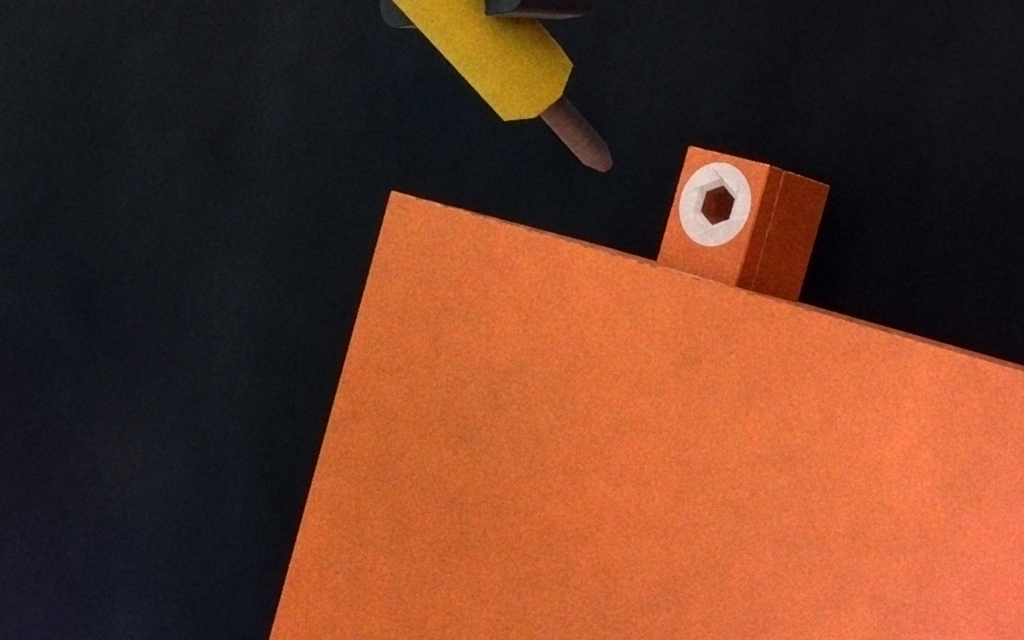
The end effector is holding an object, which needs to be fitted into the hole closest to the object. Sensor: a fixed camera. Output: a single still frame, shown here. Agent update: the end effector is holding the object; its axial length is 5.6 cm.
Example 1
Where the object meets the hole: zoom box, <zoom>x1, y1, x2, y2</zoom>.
<zoom>490, 0, 840, 350</zoom>
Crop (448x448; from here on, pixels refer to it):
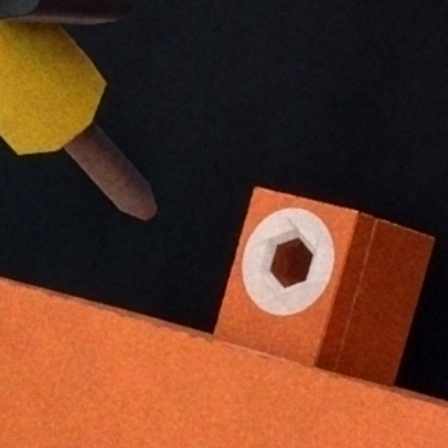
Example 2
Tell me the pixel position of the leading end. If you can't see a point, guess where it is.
(149, 213)
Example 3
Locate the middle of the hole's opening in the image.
(287, 261)
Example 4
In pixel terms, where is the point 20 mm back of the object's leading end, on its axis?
(67, 121)
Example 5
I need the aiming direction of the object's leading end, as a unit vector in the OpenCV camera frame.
[0.54, 0.53, 0.65]
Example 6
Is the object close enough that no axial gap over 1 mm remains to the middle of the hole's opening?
No
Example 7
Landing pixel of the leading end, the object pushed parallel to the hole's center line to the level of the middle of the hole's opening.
(279, 253)
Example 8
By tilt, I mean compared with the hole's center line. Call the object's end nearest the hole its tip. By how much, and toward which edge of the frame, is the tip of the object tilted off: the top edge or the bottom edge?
23° toward the bottom edge
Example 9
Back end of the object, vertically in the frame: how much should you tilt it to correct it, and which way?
23°, down
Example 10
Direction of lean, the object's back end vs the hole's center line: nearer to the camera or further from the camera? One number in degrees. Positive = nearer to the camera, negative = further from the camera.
-8
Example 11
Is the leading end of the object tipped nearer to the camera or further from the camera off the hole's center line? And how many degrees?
8 degrees nearer
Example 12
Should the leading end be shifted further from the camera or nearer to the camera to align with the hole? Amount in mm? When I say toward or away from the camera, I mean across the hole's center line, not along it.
1.8 mm nearer
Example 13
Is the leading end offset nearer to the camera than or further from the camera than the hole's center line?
Further
